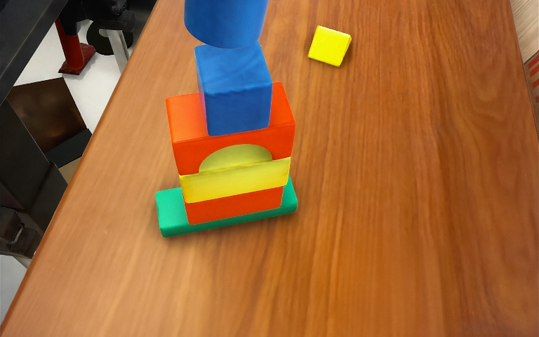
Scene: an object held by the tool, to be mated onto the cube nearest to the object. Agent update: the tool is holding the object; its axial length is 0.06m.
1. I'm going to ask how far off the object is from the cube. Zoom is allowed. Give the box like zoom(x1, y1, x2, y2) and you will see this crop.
zoom(120, 0, 290, 170)
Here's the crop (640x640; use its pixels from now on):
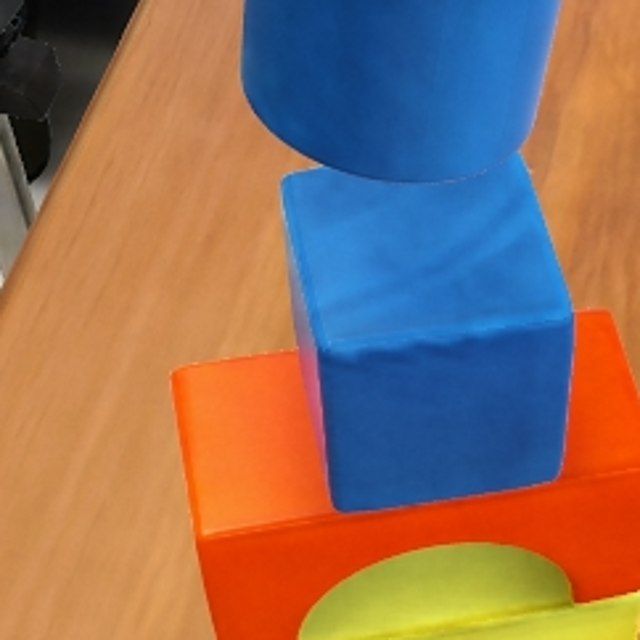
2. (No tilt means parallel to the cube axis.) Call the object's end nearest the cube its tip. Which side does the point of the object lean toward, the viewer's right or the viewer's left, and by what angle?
The viewer's left, 8°
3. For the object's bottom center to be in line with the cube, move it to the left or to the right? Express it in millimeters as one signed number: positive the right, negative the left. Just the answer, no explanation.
3.1
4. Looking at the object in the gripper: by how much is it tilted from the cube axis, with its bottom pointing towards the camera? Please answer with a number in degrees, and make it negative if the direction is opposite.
4
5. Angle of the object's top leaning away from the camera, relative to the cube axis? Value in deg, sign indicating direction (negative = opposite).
4
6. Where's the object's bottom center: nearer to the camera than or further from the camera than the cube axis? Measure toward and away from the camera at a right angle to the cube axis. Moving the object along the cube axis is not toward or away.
Nearer
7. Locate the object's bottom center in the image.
(389, 94)
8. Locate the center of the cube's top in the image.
(423, 238)
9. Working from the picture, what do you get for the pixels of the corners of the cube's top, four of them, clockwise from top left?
(275, 166), (520, 135), (580, 315), (315, 353)
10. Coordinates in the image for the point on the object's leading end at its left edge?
(239, 77)
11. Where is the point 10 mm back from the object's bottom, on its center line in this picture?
(400, 8)
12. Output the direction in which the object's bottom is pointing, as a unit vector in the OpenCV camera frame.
[-0.19, 0.60, 0.78]
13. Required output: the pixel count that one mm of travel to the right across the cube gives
8.8
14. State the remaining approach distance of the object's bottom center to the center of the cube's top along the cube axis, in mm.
21.8 mm
